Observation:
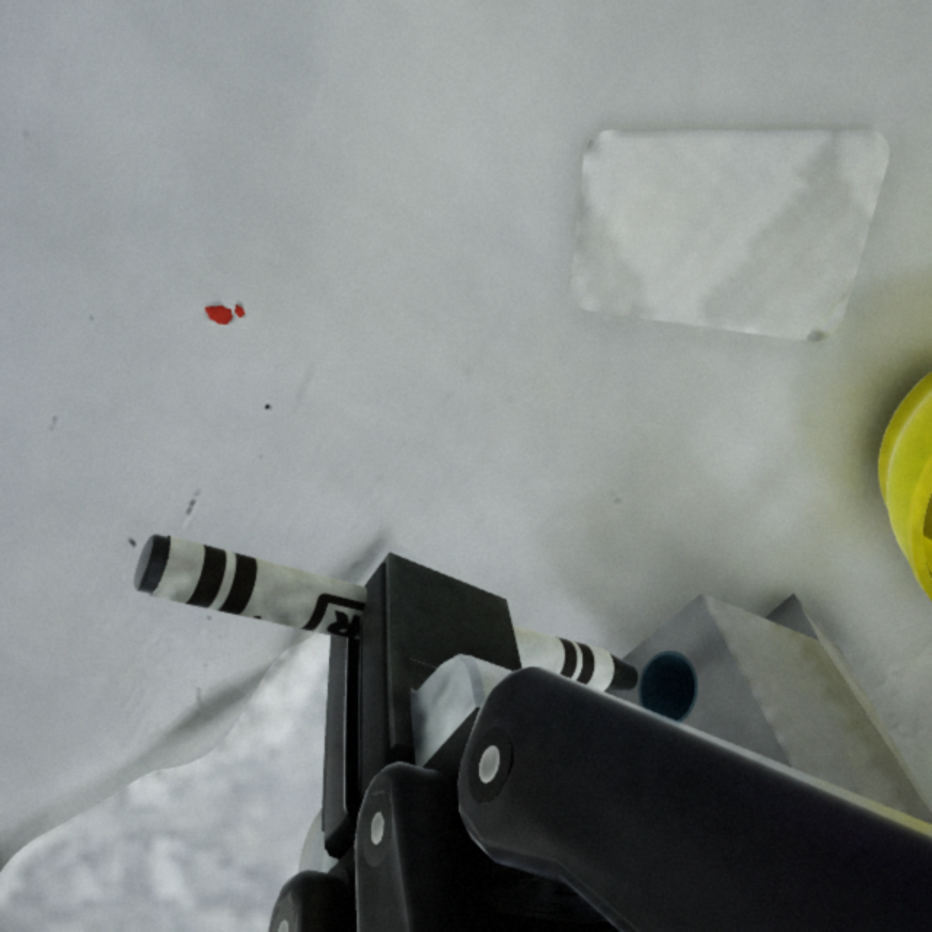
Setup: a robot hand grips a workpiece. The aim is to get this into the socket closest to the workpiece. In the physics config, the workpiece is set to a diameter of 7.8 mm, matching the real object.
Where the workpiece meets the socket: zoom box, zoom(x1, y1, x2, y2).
zoom(460, 570, 730, 840)
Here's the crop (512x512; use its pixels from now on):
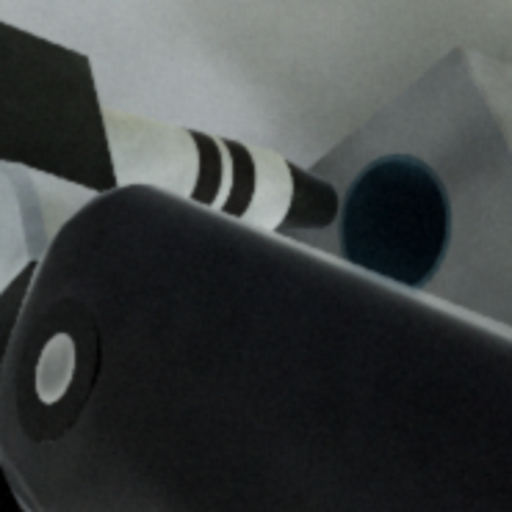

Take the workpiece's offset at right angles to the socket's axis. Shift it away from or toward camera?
Toward

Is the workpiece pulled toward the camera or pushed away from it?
pushed

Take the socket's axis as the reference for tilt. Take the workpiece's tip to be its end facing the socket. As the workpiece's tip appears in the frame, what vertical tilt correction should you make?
Tip tilted down

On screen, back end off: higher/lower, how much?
Lower, 2°

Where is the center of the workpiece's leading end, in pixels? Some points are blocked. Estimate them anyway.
(325, 206)

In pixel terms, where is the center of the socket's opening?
(393, 224)

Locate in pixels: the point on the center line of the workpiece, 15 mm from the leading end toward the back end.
(213, 179)

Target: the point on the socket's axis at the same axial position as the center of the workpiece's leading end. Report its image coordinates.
(350, 212)

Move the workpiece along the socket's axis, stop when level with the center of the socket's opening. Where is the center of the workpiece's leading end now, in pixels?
(366, 218)
